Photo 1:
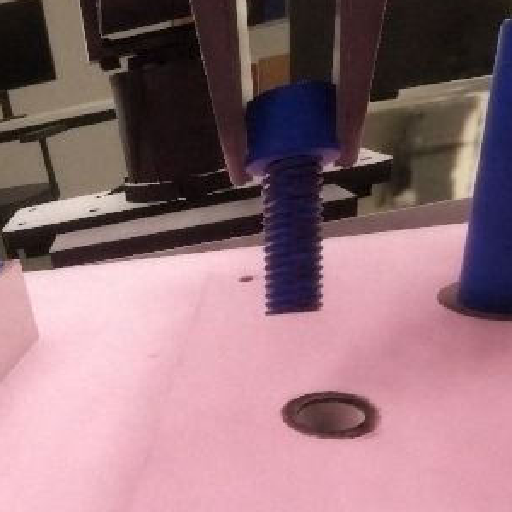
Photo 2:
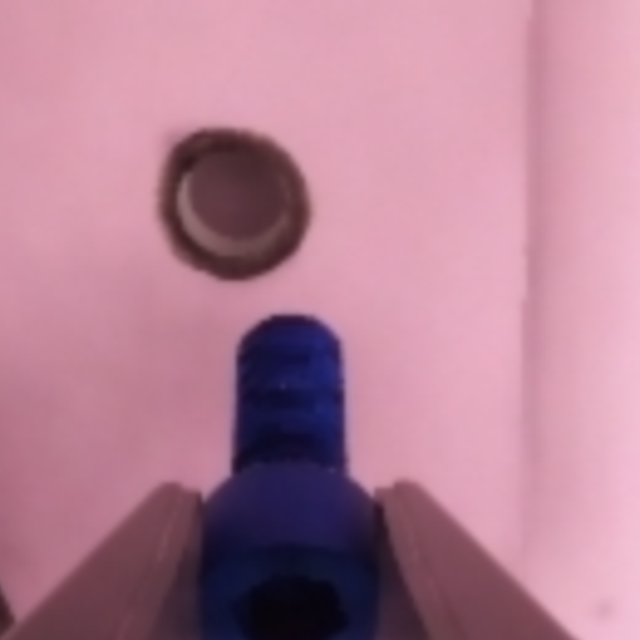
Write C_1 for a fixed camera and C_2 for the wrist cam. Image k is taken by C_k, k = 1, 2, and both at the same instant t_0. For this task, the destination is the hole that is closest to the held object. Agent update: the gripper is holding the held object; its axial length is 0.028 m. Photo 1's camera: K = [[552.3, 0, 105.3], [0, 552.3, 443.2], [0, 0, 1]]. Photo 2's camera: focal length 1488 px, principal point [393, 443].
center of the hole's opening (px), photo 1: [330, 413]
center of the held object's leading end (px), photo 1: [293, 313]
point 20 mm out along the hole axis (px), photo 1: [337, 269]
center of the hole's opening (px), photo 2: [231, 204]
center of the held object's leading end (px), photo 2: [289, 353]
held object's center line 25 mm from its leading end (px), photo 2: [289, 582]
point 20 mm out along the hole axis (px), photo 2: [214, 243]
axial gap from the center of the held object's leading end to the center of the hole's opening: 1.1 cm
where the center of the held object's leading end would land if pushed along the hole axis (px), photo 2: [292, 323]
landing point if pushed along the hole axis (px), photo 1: [293, 380]
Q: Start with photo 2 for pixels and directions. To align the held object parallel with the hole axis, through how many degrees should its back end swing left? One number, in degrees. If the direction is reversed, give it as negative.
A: 1
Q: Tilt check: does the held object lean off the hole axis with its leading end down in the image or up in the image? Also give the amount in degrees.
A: up, 23°
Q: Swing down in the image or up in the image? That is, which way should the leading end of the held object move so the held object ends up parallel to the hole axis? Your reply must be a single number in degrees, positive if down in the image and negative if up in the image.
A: 23
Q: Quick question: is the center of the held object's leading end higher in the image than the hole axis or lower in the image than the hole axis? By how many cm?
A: lower, 1.0 cm
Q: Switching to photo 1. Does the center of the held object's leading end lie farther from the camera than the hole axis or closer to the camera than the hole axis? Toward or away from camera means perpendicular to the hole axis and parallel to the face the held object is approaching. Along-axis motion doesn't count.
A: farther
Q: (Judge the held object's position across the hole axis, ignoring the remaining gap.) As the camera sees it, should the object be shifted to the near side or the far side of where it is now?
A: the near side
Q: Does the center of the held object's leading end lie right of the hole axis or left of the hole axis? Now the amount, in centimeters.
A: left, 0.5 cm
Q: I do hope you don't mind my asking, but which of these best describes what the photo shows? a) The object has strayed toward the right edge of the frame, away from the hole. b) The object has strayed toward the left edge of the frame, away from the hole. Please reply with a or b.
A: b
